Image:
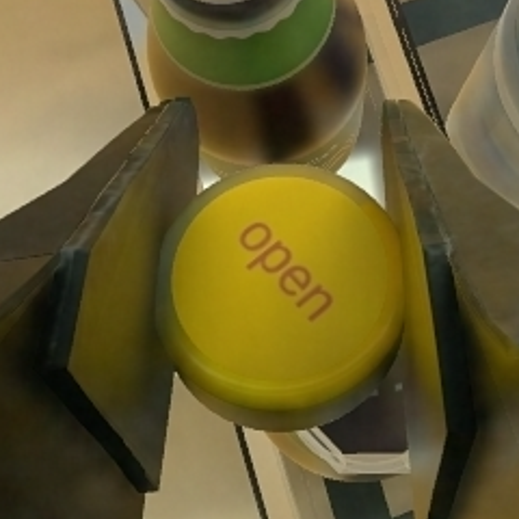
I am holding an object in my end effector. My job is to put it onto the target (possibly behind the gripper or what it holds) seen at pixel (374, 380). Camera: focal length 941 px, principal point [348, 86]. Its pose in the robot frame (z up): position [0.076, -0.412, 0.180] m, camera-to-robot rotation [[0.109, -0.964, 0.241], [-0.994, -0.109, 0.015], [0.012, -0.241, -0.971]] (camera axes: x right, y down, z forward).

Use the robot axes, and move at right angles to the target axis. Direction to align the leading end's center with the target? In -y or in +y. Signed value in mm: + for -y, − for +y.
13.5
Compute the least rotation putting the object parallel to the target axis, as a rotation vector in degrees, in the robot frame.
[2, -19, 0]
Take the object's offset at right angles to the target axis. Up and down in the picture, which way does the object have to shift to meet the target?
Down
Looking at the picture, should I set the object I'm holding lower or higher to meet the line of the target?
lower
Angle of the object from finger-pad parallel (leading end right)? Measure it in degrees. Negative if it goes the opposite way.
0
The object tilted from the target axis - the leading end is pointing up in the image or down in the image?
down
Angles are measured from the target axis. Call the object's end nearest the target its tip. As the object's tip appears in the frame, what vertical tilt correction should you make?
Tip tilted up
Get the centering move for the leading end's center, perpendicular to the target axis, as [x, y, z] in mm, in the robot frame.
[-8.4, -13.5, 0.0]
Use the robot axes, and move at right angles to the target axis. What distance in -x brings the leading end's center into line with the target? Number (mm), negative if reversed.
8.4
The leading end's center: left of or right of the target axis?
left
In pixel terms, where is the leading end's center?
[285, 308]
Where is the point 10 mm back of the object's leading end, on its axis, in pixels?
[281, 281]
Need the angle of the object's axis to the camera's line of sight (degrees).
20
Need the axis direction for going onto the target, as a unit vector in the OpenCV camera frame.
[-0.01, 0.24, 0.97]
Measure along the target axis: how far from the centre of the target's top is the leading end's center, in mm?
Hard to tell when looking along the axis: about 0 to 14 mm. A side view would settle it.
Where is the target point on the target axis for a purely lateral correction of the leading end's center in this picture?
[377, 384]
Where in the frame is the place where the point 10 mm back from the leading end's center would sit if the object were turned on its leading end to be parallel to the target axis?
[280, 308]
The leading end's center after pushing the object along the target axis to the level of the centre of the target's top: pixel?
[288, 309]
